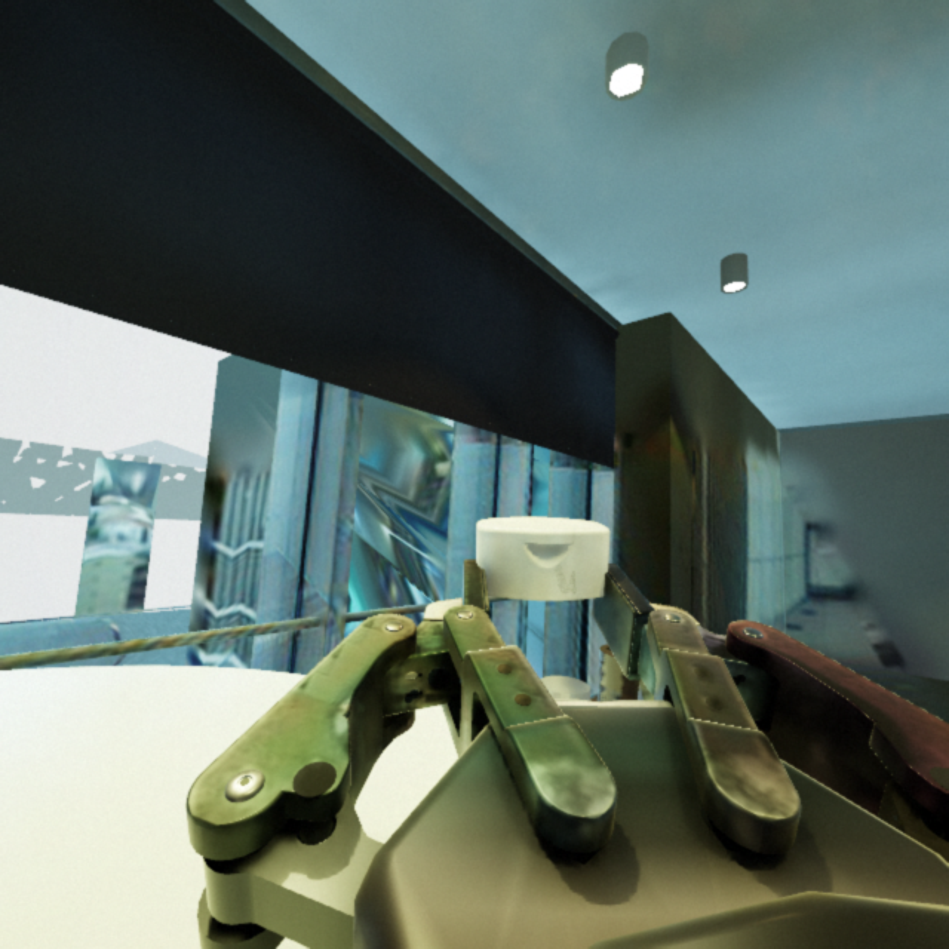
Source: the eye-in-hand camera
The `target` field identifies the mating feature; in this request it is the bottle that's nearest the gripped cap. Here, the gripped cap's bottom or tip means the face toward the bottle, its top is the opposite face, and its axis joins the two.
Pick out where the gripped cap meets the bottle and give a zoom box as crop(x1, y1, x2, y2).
crop(390, 490, 650, 750)
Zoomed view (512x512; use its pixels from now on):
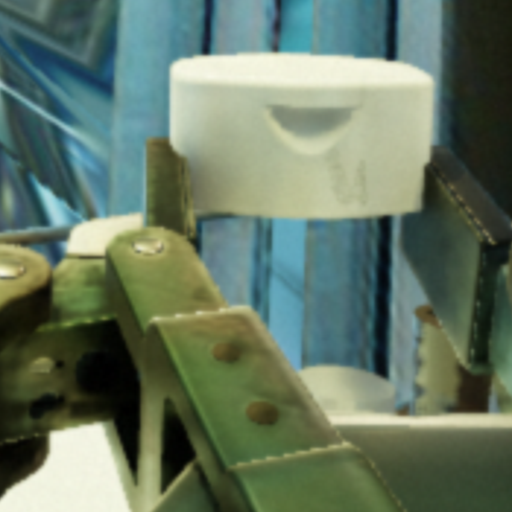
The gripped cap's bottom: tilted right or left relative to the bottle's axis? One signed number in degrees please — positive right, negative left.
-1
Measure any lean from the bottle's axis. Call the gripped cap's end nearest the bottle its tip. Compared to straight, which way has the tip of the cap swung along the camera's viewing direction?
Away from the camera
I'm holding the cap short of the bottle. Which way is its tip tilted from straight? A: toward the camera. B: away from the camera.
B
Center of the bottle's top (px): [343, 382]
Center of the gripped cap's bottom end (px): [295, 192]
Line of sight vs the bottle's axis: 73 degrees
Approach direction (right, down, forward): [-0.04, 0.99, -0.12]
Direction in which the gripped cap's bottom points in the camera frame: [-0.02, 1.00, 0.06]
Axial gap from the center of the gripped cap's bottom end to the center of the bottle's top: 32.4 mm
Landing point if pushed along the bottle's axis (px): [291, 377]
